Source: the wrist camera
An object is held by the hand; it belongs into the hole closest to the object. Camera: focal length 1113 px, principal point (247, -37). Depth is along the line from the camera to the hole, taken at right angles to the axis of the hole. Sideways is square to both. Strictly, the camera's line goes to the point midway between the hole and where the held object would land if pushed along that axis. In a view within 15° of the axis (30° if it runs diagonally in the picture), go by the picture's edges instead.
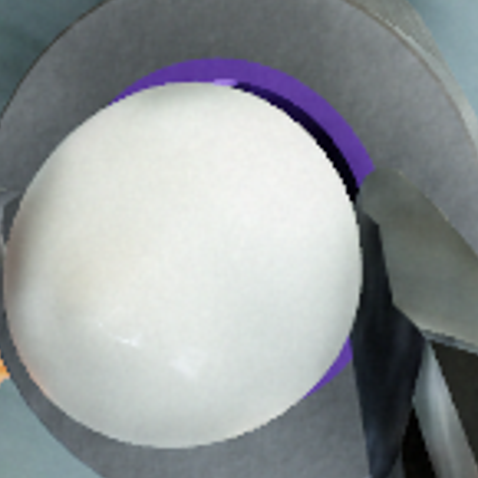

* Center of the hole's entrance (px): (217, 233)
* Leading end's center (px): (197, 251)
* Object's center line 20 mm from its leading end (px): (140, 285)
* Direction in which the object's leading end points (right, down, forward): [0.24, 0.08, 0.97]
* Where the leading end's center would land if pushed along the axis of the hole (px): (234, 236)
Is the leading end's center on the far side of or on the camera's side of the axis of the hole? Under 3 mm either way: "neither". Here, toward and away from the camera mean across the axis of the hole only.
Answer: neither
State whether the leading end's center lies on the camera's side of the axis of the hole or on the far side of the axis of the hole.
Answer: Camera's side
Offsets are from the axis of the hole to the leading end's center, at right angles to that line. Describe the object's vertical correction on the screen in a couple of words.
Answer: Move it up
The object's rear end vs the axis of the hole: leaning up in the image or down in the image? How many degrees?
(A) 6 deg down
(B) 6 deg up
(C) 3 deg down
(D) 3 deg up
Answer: C
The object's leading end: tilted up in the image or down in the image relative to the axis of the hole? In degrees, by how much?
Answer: 3 deg up
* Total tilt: 3 deg
